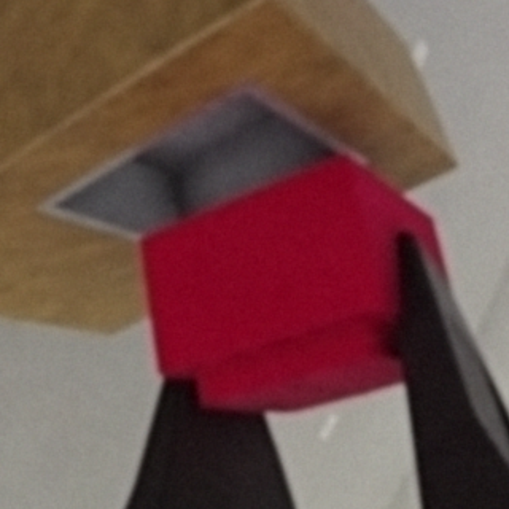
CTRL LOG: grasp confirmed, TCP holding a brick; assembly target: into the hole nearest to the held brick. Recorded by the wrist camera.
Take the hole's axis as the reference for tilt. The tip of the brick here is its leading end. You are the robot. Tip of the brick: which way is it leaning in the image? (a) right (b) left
a
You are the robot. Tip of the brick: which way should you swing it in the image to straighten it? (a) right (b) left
b
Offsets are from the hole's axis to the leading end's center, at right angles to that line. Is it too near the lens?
No
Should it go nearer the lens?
Yes
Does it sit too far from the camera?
Yes.
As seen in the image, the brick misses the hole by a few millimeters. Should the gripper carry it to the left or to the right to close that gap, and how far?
To the left, 10 mm
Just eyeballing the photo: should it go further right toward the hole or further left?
It should go further left.
